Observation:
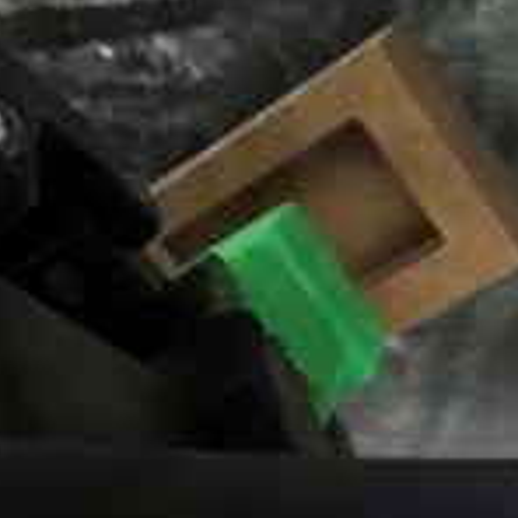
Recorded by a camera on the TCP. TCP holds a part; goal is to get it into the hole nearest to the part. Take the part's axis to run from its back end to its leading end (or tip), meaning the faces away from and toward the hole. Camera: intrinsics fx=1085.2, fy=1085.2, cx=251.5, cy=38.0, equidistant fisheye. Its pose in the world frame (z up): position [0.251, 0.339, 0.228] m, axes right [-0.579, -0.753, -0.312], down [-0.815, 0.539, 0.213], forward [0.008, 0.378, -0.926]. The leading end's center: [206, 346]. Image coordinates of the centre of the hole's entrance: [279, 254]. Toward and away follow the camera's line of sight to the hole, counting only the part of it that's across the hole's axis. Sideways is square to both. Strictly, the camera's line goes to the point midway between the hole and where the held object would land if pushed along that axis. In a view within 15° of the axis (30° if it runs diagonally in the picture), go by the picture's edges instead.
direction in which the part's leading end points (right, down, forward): [0.22, -0.15, 0.96]
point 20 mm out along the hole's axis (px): [249, 294]
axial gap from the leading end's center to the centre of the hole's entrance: 29 mm
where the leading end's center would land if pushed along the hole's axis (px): [253, 285]
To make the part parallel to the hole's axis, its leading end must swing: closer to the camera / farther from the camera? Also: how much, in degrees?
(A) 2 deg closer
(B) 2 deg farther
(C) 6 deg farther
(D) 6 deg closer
D
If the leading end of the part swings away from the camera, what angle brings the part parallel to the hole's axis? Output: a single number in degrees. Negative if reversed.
-6
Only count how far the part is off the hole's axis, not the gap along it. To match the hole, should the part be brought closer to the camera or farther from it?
Closer
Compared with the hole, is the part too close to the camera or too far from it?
Too far
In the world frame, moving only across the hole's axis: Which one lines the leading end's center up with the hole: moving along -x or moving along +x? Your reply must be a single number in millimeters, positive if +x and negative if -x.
3
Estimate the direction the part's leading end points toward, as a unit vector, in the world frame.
[0.00, 0.11, -0.99]
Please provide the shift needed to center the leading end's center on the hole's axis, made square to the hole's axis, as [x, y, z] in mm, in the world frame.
[2.9, -9.5, 0.0]
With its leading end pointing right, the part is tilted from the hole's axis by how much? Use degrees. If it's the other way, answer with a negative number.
-2
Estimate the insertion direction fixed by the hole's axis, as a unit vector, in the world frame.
[0.00, 0.00, -1.00]
